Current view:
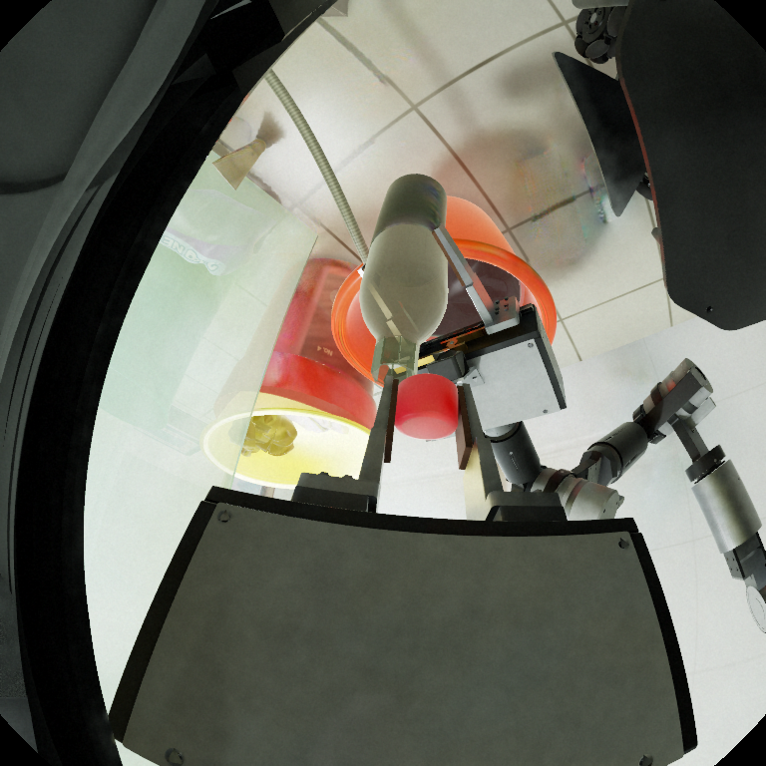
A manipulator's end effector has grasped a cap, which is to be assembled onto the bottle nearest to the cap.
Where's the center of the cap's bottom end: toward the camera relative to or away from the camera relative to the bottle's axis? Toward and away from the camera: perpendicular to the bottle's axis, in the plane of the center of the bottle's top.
Toward
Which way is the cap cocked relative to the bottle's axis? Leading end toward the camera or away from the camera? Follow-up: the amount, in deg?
Toward, 1°
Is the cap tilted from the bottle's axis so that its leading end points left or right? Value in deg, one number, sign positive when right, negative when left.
0
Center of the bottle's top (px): [393, 376]
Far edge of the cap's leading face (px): [425, 403]
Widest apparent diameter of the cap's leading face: 58 px
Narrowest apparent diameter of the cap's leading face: 32 px
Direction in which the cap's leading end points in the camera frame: [0.11, -0.83, 0.55]
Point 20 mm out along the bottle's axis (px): [389, 407]
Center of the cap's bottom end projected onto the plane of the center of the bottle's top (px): [428, 371]
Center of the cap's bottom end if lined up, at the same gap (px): [391, 393]
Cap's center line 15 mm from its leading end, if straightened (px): [426, 414]
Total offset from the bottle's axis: 20.2 mm
